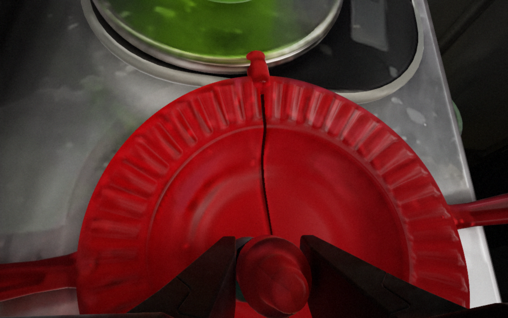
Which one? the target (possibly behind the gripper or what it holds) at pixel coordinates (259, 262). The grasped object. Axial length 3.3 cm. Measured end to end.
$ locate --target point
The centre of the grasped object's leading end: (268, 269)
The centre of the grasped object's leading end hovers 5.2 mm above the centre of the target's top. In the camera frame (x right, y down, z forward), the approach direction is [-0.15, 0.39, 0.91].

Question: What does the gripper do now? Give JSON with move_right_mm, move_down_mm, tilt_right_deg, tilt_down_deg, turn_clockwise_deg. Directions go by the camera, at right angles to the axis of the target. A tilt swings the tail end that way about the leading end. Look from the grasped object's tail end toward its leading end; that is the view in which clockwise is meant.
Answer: {"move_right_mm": -2.0, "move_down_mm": -2.5, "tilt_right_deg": 5, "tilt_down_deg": -12, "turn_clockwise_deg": 0}
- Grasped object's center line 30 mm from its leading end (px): (282, 288)
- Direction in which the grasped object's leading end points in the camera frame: [-0.07, 0.19, 0.98]
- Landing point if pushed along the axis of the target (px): (265, 270)
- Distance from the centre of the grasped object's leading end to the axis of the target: 3.2 mm
